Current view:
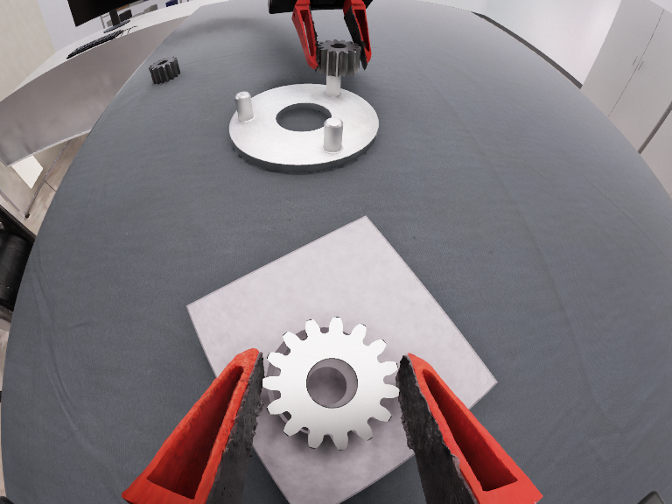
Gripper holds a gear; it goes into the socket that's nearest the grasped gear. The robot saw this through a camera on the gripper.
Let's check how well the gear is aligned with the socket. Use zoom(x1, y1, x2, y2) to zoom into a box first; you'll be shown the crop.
zoom(250, 264, 490, 504)
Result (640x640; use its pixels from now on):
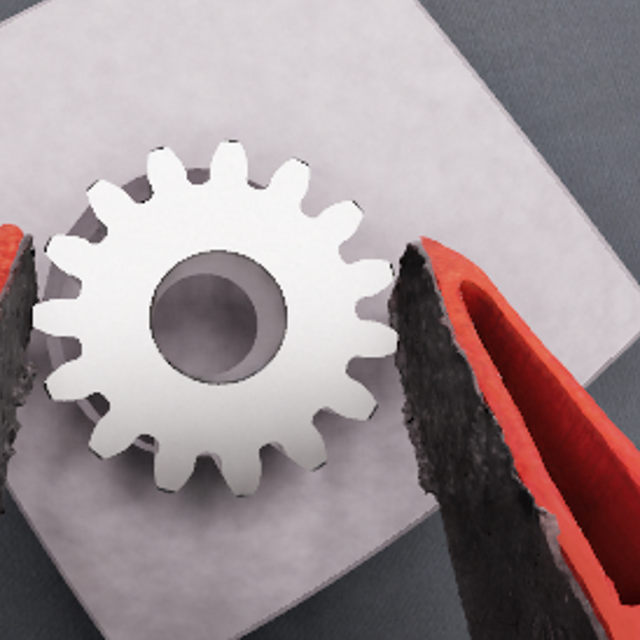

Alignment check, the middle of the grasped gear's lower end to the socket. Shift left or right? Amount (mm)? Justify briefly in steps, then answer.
Bottom at (204, 324), socket at (191, 309)
Gap along the axis ≈ 5.6 mm
Pushed straight in, it lands at (204, 328)
Its miss has a component of 13.1 px right
Scale that way ≈ 6.69 px/mm
Offset = 13.1 / 6.69 = 2.0 mm
=> left, 2.0 mm

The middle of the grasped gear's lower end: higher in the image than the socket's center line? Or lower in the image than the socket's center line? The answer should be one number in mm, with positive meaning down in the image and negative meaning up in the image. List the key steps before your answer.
Bottom at (204, 324), socket at (191, 309)
Gap along the axis ≈ 5.6 mm
Pushed straight in, it lands at (204, 328)
Its miss has a component of 18.7 px down in the image
Scale that way ≈ 6.44 px/mm
Offset = 18.7 / 6.44 = 2.9 mm
=> +2.9

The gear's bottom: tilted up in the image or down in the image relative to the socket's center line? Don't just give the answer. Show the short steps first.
Bottom at (204, 324)
20 mm back along its center line: (215, 319)
If it were straight, that would be at (207, 308)
The difference has a component of 10.3 px down in the image
At about 8.13 px/mm, that's 10.3 / 8.13 = 1.3 mm
Its rear end leans asin(1.3 / 20) = 4° that way, so its bottom points up in the image
=> up

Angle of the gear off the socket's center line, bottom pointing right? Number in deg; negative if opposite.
-3

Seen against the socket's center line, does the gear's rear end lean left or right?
right

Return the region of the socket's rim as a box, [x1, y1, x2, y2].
[42, 170, 340, 456]

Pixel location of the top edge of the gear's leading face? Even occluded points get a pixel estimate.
(206, 182)

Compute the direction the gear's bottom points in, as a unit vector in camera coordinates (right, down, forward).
[-0.09, 0.46, 0.88]
